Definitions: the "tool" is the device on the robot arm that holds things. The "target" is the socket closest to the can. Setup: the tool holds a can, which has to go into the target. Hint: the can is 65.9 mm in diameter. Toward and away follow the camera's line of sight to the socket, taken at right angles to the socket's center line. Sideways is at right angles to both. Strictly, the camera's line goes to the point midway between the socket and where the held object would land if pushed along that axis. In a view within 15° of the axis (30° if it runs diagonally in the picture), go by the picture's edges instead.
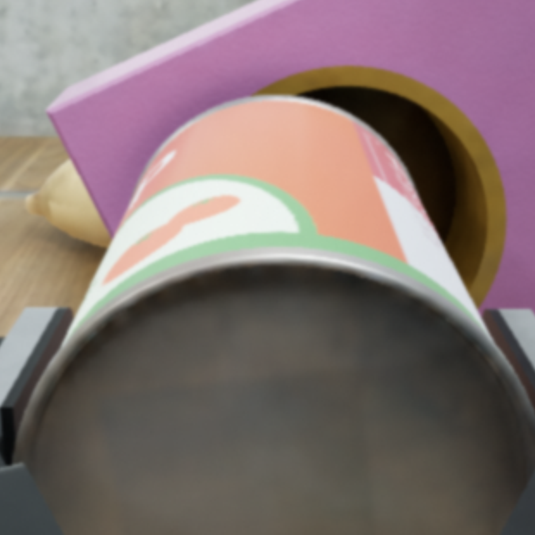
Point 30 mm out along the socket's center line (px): (364,275)
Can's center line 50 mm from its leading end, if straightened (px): (296,326)
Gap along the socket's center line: 5.2 mm
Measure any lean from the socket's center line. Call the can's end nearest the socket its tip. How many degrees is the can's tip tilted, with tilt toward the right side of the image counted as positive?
4°
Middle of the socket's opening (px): (343,232)
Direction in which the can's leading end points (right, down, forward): [0.01, -0.29, 0.96]
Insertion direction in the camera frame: [-0.06, -0.26, 0.96]
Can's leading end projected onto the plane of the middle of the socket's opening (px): (273,234)
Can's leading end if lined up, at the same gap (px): (346,238)
